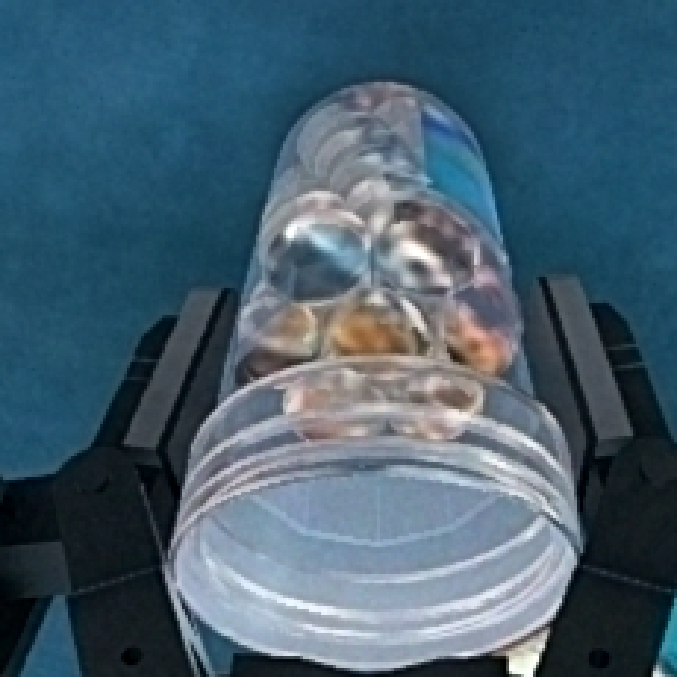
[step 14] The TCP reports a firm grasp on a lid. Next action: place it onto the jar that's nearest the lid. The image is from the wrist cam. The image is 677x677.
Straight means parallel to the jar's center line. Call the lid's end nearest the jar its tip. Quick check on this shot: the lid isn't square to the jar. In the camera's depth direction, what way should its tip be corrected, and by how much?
Away from the camera, 13.9°
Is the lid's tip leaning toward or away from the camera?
It's leaning toward the camera.
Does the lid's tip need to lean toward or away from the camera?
It needs to lean away from the camera.
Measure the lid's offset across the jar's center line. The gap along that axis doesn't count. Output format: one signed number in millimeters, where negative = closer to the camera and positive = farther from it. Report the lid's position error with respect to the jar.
4.7
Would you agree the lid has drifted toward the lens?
No
